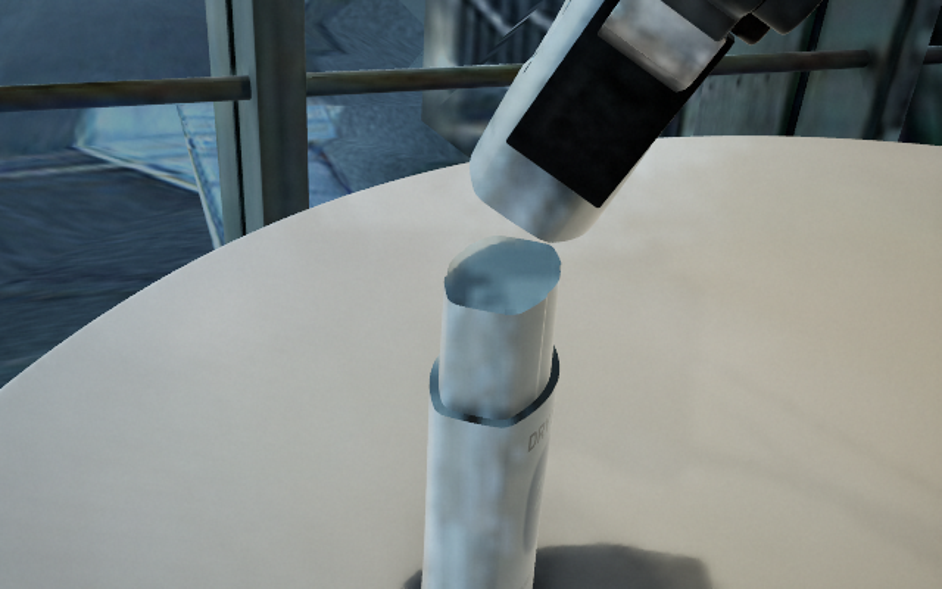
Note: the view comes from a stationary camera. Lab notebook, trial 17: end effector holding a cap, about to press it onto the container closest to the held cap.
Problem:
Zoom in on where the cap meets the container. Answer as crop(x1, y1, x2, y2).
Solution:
crop(400, 90, 700, 390)
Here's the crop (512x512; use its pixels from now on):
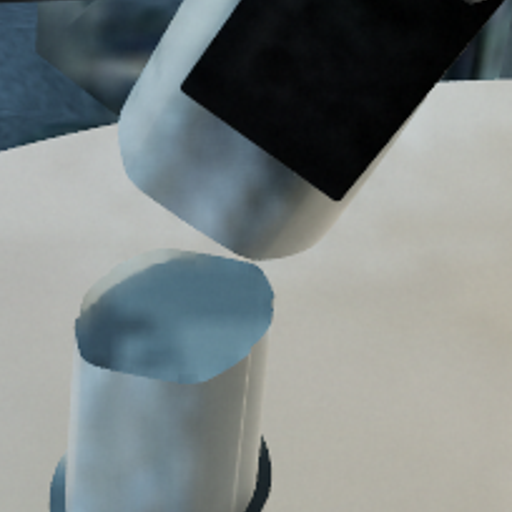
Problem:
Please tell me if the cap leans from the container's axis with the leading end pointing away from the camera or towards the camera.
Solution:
Away
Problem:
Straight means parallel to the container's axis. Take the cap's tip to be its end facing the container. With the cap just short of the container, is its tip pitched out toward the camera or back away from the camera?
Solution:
Back away from the camera
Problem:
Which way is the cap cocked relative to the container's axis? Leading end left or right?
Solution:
Left
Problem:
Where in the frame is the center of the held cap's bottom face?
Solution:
(229, 163)
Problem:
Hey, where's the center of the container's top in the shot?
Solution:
(177, 307)
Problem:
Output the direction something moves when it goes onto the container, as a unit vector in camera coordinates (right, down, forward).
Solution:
[-0.06, 0.88, 0.48]
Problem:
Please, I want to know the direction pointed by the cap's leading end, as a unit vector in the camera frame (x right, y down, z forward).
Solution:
[-0.48, 0.72, 0.49]
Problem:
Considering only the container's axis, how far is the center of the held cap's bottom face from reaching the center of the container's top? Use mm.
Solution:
20.9 mm
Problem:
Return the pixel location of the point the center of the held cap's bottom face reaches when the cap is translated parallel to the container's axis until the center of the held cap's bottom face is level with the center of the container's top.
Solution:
(214, 309)
